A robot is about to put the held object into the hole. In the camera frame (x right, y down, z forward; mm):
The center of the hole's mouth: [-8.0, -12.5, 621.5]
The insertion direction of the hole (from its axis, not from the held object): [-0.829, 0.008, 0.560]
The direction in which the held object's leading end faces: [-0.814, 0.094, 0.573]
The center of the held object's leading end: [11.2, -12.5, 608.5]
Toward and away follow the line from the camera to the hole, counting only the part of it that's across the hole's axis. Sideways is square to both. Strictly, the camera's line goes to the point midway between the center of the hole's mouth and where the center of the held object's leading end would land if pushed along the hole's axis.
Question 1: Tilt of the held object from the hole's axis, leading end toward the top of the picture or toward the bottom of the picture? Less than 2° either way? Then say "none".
Down
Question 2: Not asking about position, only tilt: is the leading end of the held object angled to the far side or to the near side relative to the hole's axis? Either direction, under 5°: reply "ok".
ok
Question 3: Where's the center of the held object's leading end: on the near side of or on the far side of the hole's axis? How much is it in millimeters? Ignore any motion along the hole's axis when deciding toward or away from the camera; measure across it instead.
0.0 mm
